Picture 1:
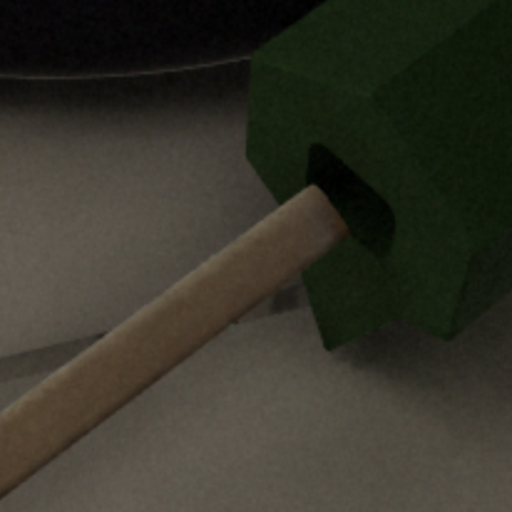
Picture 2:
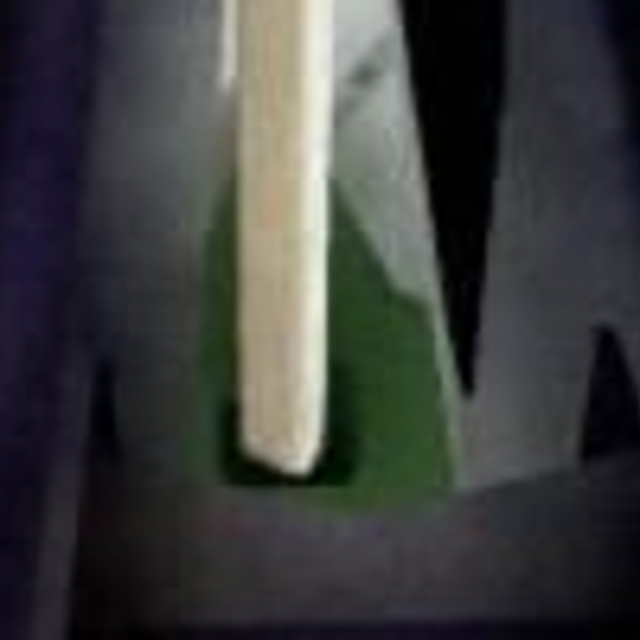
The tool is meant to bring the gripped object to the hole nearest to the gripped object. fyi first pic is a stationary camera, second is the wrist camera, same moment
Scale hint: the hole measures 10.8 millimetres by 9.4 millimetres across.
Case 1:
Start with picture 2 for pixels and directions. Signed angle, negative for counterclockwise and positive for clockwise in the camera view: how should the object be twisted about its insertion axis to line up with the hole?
-26°
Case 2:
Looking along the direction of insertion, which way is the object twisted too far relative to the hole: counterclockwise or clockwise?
clockwise
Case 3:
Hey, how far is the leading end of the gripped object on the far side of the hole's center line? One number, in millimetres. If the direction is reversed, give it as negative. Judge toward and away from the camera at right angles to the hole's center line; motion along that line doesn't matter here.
-3.0
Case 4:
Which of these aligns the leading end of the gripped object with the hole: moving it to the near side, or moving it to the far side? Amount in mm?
far side, 3.0 mm
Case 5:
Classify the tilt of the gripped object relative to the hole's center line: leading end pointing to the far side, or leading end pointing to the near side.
far side
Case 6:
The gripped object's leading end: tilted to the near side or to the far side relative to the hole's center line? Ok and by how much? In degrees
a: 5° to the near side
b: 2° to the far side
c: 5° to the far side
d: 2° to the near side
b
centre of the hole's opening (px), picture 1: [349, 201]
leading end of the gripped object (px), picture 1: [325, 213]
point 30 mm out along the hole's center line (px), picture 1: [86, 405]
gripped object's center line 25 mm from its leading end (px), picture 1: [99, 381]
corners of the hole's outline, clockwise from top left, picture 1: [310, 133], [398, 212], [387, 267], [304, 192]
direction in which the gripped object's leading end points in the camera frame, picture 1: [0.73, -0.55, 0.41]
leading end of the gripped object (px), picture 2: [282, 439]
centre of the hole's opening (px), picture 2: [289, 424]
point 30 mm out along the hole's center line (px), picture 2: [289, 211]
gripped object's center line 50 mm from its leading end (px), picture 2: [283, 78]
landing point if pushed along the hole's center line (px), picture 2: [282, 465]
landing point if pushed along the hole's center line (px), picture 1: [358, 188]
